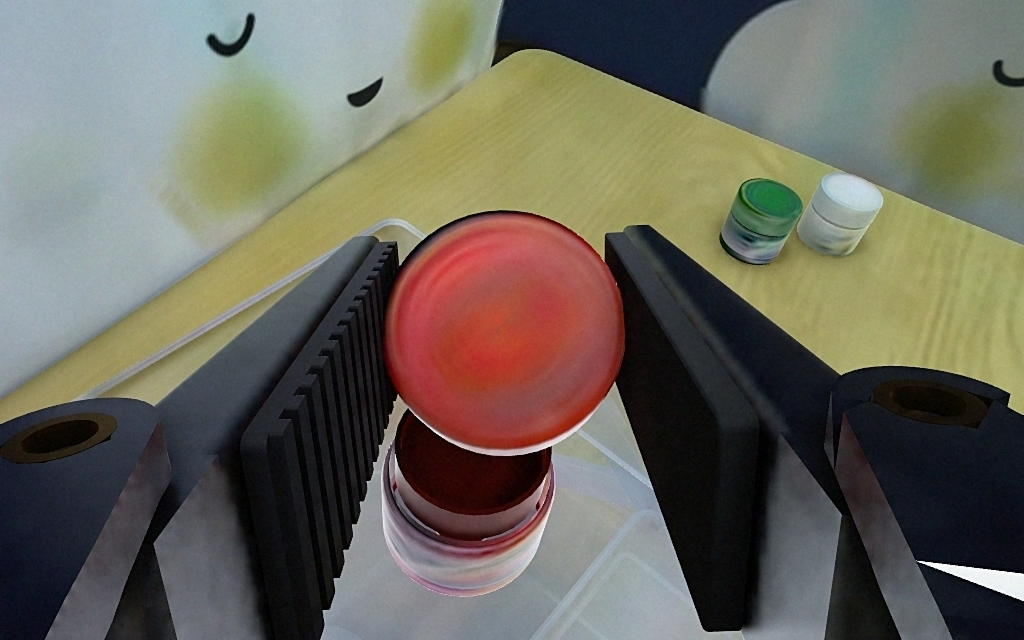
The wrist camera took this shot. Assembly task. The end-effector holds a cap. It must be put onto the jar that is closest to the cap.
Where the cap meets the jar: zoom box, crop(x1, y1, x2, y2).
crop(260, 120, 690, 550)
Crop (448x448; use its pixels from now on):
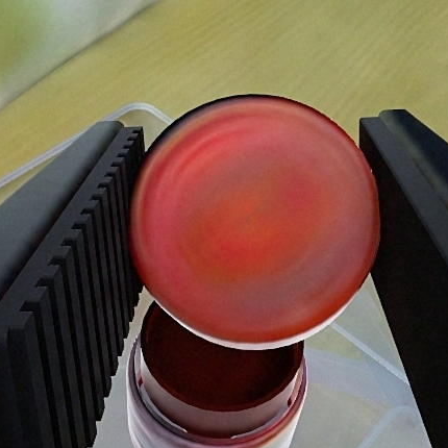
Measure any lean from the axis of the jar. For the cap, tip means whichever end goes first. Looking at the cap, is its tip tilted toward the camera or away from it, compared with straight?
away
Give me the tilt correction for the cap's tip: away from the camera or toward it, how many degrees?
Toward the camera, 29.6°
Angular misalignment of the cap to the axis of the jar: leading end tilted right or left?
Right
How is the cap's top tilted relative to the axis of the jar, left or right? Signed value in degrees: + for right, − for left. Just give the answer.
-3.7
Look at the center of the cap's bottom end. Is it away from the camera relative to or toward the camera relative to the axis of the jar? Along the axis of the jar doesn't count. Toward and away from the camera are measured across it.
Away
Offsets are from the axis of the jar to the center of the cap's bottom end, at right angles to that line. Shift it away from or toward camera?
Toward
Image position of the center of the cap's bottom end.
[255, 230]
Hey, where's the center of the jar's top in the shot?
[223, 336]
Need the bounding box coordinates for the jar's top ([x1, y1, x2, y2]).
[140, 270, 303, 411]
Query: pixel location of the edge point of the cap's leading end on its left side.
[139, 214]
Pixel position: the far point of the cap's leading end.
[267, 120]
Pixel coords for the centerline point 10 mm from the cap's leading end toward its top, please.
[253, 215]
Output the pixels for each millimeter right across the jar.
5.9
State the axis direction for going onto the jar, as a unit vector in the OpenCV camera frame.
[-0.12, 0.67, 0.74]
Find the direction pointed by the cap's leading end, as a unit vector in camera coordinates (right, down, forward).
[0.01, 0.23, 0.97]
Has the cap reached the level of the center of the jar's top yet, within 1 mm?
No
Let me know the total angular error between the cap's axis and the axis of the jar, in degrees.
29.8
